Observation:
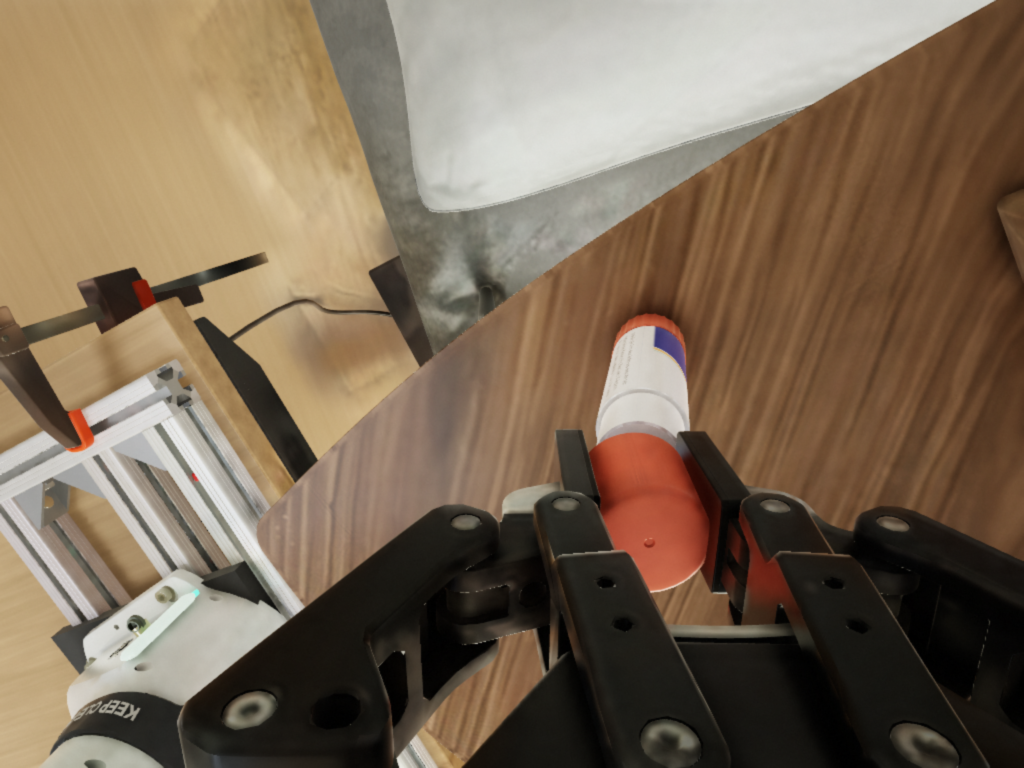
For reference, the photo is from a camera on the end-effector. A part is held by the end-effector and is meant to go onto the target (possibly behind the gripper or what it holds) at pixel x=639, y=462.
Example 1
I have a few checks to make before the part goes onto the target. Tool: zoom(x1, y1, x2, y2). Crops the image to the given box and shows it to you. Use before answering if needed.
zoom(530, 370, 740, 580)
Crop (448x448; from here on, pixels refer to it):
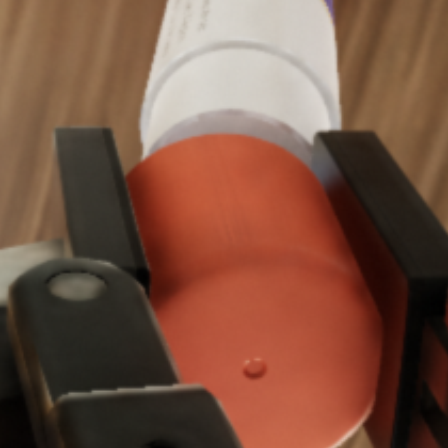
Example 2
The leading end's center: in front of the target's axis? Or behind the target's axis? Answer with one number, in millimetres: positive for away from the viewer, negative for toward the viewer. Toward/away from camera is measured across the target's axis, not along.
1
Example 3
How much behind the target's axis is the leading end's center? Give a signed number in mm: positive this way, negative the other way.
1
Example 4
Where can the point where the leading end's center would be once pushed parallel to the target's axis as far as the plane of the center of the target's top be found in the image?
[219, 204]
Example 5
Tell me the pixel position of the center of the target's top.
[233, 197]
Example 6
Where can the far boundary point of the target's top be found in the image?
[225, 281]
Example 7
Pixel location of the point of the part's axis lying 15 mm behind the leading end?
[237, 309]
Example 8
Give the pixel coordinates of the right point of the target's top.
[332, 208]
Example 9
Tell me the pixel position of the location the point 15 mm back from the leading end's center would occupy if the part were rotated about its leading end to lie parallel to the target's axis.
[209, 306]
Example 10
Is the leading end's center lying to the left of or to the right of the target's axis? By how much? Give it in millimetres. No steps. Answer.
2 mm left
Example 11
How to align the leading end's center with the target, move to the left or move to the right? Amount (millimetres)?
2 mm right
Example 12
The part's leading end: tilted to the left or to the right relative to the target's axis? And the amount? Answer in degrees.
11° left
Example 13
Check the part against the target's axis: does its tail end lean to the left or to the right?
Right
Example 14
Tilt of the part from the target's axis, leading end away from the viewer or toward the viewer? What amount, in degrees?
0°
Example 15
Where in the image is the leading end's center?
[216, 237]
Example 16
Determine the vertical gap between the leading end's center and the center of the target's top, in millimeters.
8
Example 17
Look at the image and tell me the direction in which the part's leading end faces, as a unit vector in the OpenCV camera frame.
[0.02, -0.37, 0.93]
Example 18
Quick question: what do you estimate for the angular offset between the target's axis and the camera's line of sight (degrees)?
27
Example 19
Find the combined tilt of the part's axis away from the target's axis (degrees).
11
